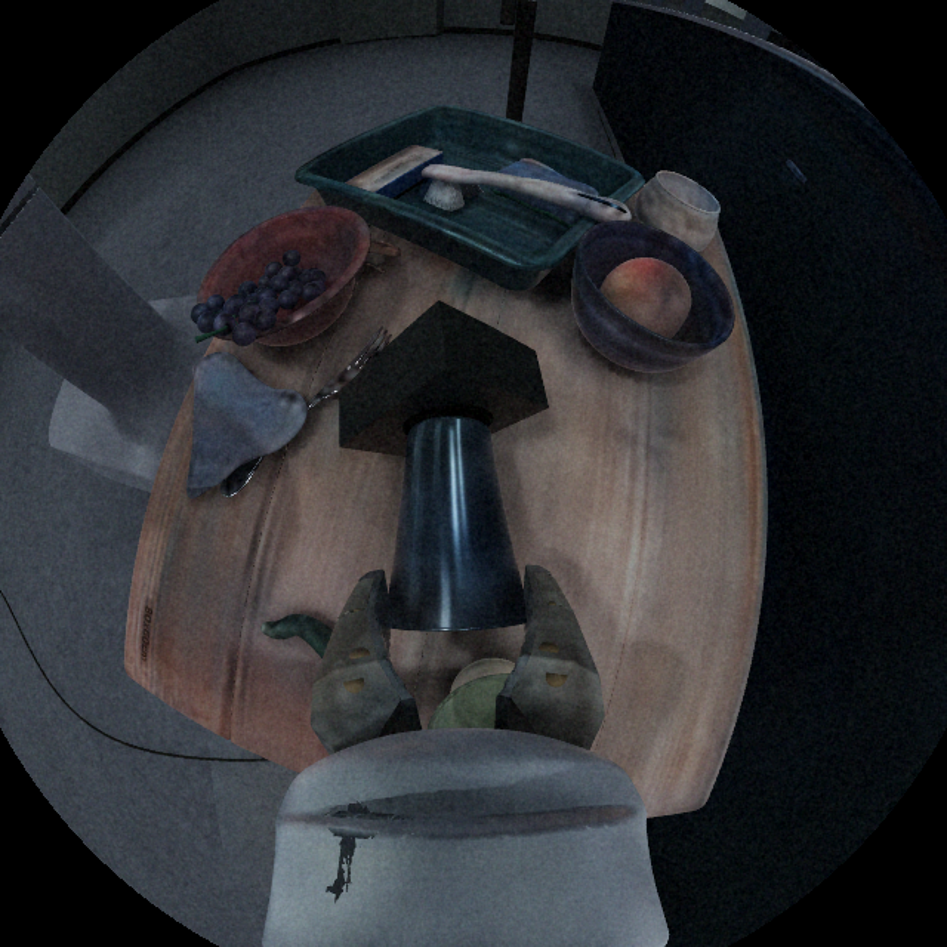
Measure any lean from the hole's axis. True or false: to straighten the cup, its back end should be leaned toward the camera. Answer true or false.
false
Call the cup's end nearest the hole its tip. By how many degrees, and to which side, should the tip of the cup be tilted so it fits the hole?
5° to the left
